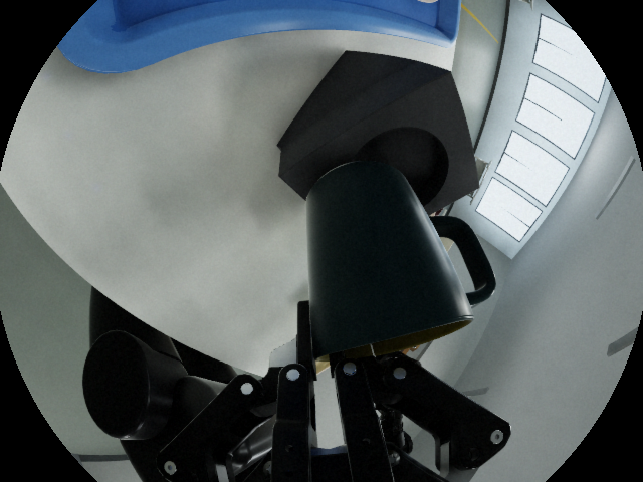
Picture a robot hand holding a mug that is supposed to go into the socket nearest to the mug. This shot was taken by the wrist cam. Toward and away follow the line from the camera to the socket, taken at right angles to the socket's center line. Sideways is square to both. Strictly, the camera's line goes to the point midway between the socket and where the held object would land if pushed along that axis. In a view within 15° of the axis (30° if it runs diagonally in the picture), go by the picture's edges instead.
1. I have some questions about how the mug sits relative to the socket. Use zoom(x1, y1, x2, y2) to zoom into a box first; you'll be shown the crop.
zoom(170, 0, 570, 400)
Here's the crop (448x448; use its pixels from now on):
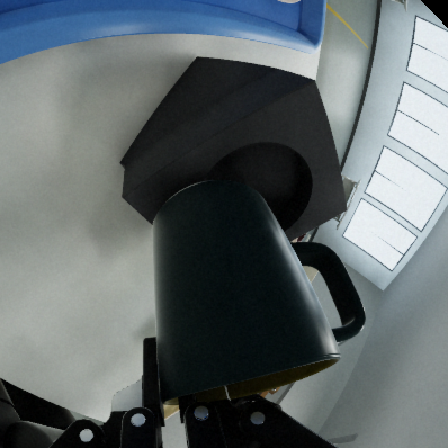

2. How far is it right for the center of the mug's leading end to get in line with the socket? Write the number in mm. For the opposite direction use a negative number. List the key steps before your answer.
Leading end at (210, 224), socket at (258, 200)
Gap along the axis ≈ 4.5 mm
Pushed straight in, it lands at (208, 219)
Its miss has a component of 53.6 px left
Scale that way ≈ 1.53 px/mm
Offset = 53.6 / 1.53 = 35.0 mm
=> 35.0

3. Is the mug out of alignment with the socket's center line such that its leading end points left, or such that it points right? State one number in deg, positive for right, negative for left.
2

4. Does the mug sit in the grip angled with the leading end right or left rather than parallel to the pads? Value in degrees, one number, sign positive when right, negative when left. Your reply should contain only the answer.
-1

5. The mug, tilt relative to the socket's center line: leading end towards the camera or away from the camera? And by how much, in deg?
towards, 5°

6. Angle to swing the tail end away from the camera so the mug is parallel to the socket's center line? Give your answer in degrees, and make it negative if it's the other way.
-5
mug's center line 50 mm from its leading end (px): (229, 292)
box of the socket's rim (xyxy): [197, 142, 312, 244]
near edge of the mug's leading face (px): (185, 186)
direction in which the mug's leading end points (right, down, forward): [-0.11, -0.82, 0.57]
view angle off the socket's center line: 41°
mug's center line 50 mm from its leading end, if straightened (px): (230, 287)
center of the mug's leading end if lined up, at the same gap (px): (261, 204)
